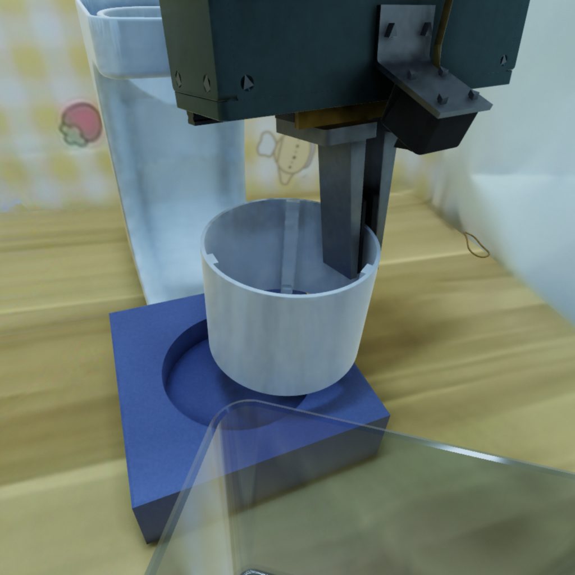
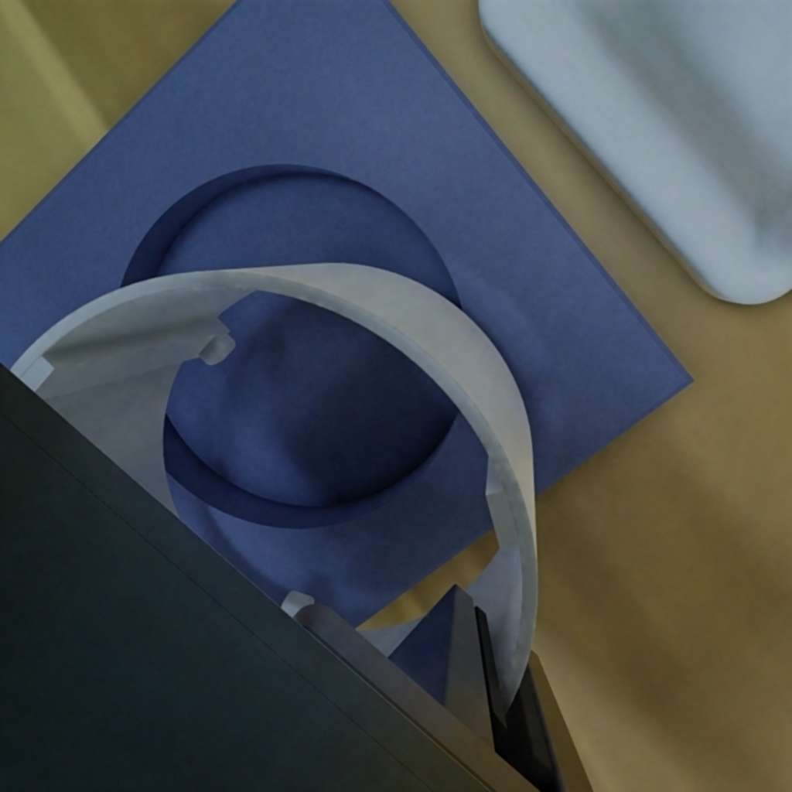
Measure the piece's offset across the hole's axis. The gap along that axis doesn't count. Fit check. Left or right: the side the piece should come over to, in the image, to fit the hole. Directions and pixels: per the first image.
Left

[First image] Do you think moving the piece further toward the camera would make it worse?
No
